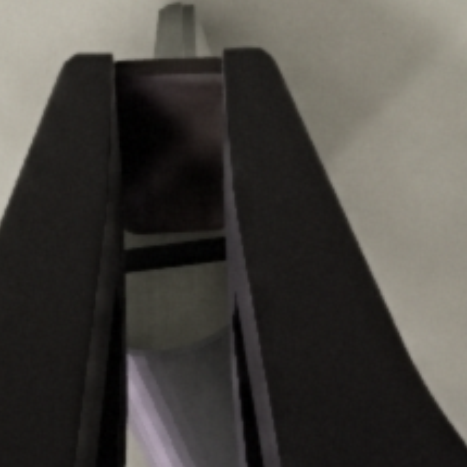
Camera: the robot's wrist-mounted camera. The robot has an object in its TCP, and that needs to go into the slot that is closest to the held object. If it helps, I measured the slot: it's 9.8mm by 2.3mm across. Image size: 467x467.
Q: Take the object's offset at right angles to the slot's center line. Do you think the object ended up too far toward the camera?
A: Yes
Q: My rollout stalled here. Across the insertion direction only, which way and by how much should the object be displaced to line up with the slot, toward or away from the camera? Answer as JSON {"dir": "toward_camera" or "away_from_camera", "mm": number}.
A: {"dir": "away_from_camera", "mm": 0.7}
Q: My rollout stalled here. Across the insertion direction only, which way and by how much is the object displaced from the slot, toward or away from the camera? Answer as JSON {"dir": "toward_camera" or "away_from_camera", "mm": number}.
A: {"dir": "toward_camera", "mm": 0.7}
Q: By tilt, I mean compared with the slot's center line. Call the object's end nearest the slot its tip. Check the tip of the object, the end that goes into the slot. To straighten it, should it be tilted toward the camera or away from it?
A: Toward the camera
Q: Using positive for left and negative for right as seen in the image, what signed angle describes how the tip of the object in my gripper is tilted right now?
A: 9°
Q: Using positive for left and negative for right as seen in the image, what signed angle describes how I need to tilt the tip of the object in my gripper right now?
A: -9°
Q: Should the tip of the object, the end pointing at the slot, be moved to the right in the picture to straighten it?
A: Yes
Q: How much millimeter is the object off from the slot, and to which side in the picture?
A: 1.6 mm to the right
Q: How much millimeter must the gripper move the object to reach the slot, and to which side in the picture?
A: 1.6 mm to the left
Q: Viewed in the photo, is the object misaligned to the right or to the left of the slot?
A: Right
